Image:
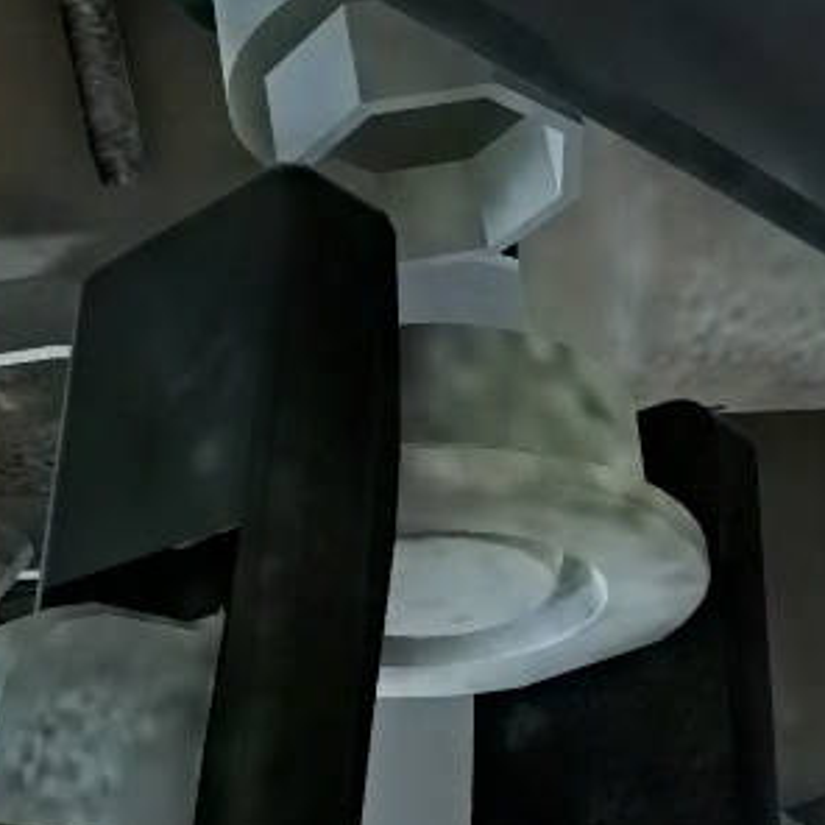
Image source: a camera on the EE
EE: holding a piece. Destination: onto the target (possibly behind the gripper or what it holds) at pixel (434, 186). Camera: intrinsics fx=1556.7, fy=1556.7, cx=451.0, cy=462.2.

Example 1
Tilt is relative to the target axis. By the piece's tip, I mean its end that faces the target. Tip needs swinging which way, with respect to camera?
Toward the camera.
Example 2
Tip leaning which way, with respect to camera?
Away from the camera.
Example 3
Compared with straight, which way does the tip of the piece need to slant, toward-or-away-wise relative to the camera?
Toward the camera
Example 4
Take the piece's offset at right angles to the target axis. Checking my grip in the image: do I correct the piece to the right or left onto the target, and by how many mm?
Right, 4 mm
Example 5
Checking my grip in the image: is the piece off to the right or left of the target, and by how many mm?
Left, 4 mm
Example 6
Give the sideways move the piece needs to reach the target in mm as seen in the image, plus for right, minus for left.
+4 mm
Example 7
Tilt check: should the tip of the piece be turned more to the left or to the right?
left
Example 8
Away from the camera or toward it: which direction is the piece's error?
Toward the camera.
